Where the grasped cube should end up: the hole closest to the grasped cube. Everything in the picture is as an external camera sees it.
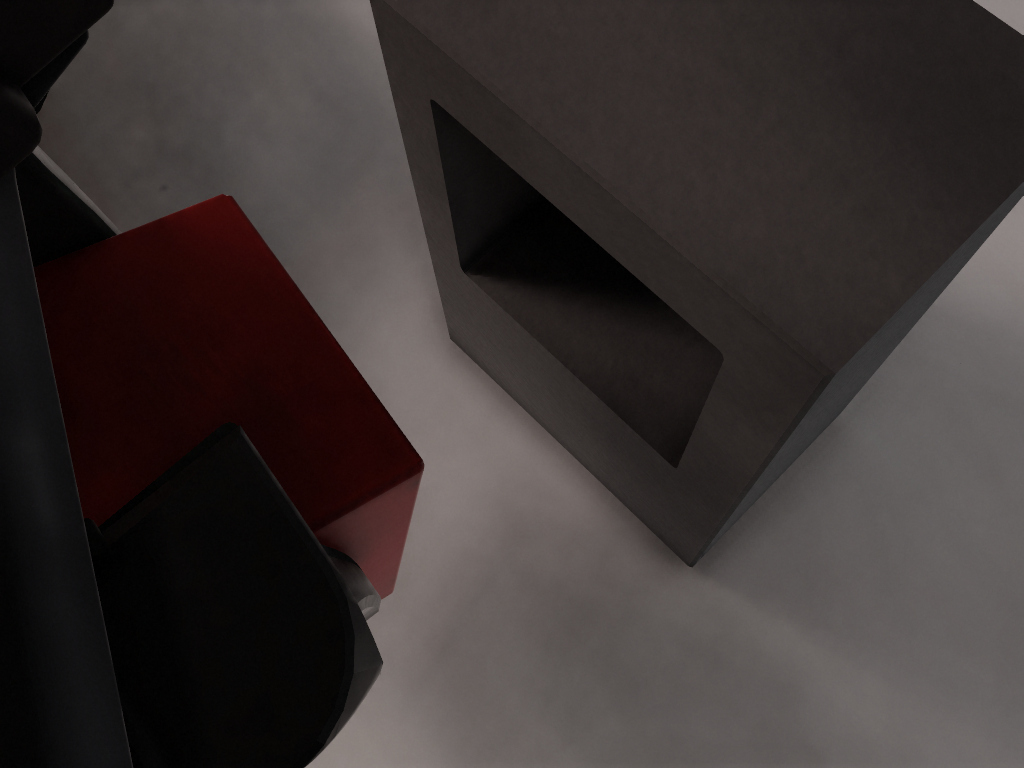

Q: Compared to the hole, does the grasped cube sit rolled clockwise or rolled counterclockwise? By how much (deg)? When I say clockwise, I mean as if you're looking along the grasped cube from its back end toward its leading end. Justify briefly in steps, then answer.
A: Across its leading end, its midline runs from [237, 289] to [410, 536]
Matched to the hole, that would run from [237, 289] to [410, 536]
So it's rolled about 0°
Answer: 0°

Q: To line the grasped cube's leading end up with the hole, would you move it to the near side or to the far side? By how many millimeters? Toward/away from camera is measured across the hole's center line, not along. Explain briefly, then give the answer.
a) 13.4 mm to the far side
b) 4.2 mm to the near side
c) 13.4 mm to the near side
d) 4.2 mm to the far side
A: Leading end at [320, 406], hole at [566, 304]
Gap along the axis ≈ 35.7 mm
Pushed straight in, it lands at [489, 256]
Its miss has a component of 25.4 px to the far side
Scale that way ≈ 1.89 px/mm
Offset = 25.4 / 1.89 = 13.4 mm
Answer: c

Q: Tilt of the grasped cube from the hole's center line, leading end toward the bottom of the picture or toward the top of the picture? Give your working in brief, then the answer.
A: Leading end at [320, 406]
30 mm back along its center line: [133, 504]
If it were straight, that would be at [164, 545]
The difference has a component of 48.4 px toward the top of the picture
At about 7.06 px/mm, that's 48.4 / 7.06 = 6.9 mm
Its back end leans asin(6.9 / 30) = 13° that way, so its leading end points toward the bottom of the picture
Answer: down

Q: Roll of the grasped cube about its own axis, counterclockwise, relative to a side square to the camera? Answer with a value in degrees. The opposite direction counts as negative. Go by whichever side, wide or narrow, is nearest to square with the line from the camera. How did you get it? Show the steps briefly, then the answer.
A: Across its leading end, its midline runs from [237, 289] to [410, 536]
Square to the camera, that would run from [241, 261] to [396, 549]
So it's rolled about 24° counterclockwise
Answer: 24

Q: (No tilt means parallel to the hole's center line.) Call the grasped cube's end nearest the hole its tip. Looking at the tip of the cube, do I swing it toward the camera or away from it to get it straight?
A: Toward

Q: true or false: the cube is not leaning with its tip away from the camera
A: false

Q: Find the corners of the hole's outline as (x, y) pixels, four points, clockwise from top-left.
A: [429, 96], [726, 355], [676, 469], [461, 270]

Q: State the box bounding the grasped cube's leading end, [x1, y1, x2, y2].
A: [228, 187, 429, 592]

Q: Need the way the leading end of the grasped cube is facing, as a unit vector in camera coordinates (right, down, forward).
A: [0.79, -0.45, 0.42]
